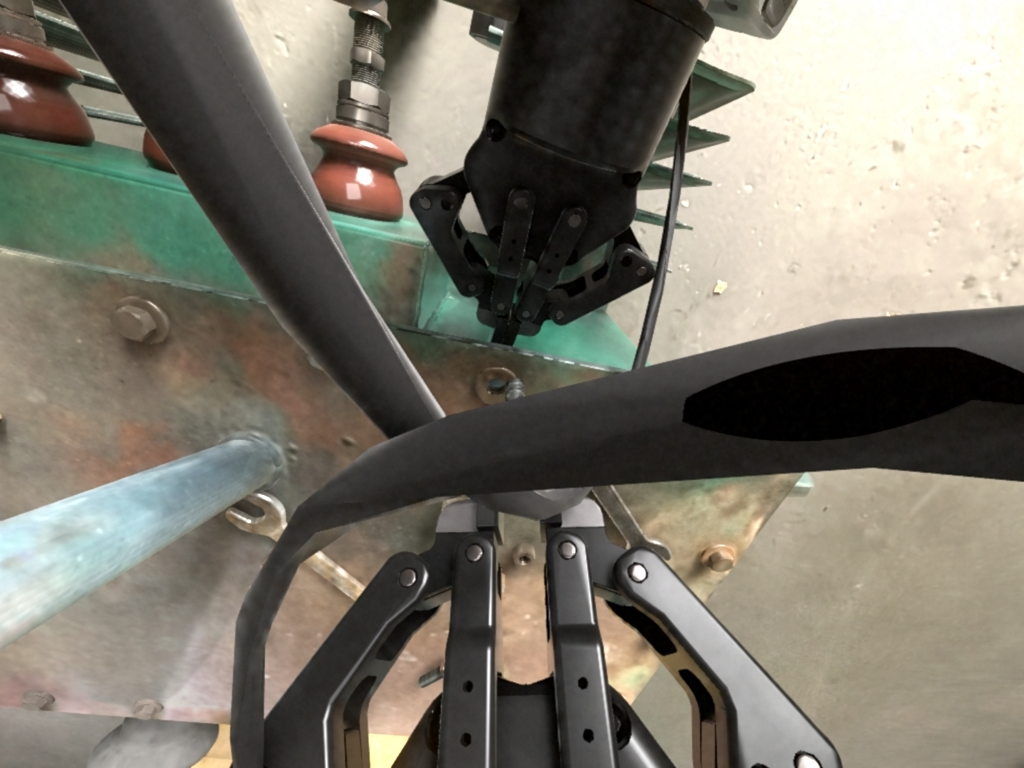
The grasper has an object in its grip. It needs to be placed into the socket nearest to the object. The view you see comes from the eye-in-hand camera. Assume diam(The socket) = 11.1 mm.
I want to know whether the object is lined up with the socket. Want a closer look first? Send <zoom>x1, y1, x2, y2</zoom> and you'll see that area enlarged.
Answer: <zoom>450, 310, 560, 420</zoom>
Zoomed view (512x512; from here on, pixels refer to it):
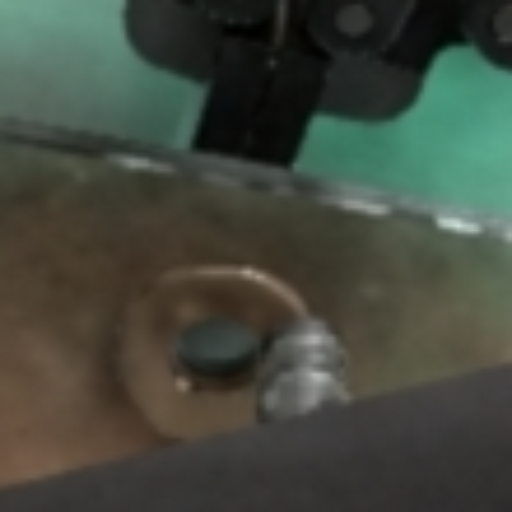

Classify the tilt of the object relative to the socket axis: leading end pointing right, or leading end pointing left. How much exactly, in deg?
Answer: 0°

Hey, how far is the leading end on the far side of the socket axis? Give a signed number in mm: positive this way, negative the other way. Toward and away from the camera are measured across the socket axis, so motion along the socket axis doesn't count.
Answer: -16

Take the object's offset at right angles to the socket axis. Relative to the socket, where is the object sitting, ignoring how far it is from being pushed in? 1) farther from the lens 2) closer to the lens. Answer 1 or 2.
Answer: 2

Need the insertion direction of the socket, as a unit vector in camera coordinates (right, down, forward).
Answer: [-0.02, -0.48, 0.88]

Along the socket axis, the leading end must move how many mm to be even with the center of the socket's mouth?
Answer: 27 mm

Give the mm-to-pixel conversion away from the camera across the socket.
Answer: 7.5

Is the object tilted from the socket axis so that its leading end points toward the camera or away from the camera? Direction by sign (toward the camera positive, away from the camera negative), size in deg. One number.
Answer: 3

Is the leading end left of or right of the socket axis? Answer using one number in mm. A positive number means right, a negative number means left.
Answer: 9

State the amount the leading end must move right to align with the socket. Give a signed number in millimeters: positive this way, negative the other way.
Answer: -9

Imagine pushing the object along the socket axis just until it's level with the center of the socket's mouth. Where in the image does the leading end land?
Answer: [294, 238]

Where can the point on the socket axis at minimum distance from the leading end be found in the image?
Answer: [213, 485]

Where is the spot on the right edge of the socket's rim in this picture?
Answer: [265, 359]

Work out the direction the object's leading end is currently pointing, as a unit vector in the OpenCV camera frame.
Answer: [-0.02, -0.52, 0.86]

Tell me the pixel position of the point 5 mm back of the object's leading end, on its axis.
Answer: [302, 379]

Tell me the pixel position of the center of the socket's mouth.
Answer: [217, 360]

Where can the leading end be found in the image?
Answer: [300, 352]
